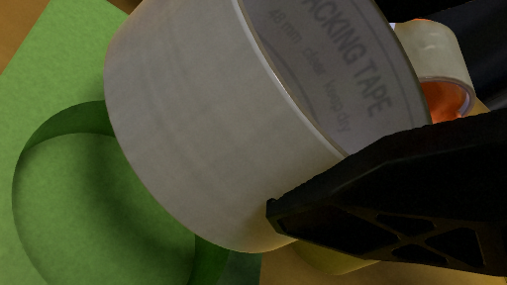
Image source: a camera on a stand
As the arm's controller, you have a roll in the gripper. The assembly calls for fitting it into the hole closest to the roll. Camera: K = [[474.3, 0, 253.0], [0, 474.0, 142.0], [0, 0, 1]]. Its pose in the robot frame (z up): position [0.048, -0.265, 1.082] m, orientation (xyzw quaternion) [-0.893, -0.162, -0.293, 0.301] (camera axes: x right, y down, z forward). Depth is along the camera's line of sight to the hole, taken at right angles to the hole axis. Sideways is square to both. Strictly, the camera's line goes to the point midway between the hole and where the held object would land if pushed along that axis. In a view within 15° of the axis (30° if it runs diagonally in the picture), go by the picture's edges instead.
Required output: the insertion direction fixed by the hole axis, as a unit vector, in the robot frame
[0.00, 0.00, -1.00]
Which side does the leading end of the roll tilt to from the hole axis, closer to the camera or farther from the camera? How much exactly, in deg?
4° closer
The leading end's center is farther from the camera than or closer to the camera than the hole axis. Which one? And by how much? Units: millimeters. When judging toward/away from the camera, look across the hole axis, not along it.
8.5 mm farther
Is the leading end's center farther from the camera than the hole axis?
Yes
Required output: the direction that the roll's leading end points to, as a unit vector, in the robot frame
[-0.09, -0.04, -1.00]
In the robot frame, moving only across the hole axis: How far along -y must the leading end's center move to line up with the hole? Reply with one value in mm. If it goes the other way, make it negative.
8.7
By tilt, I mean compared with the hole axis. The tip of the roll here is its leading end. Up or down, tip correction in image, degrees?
Down 3°
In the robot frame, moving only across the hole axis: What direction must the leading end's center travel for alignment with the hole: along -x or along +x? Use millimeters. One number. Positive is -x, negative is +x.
1.9
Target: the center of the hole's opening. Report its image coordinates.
(137, 201)
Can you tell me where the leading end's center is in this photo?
(224, 122)
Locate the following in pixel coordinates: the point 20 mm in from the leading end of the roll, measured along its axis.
(272, 89)
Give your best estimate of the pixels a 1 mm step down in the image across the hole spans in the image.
2.9
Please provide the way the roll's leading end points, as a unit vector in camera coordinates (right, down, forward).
[-0.69, 0.43, 0.58]
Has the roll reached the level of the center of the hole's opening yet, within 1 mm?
No
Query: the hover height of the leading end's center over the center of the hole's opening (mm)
47.6
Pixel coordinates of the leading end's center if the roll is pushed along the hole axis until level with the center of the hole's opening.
(148, 183)
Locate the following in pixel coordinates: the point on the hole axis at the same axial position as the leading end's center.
(215, 141)
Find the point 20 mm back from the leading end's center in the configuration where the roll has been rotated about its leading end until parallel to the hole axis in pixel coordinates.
(267, 87)
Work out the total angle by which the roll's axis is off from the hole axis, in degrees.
5
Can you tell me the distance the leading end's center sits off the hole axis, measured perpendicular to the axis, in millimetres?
8.9
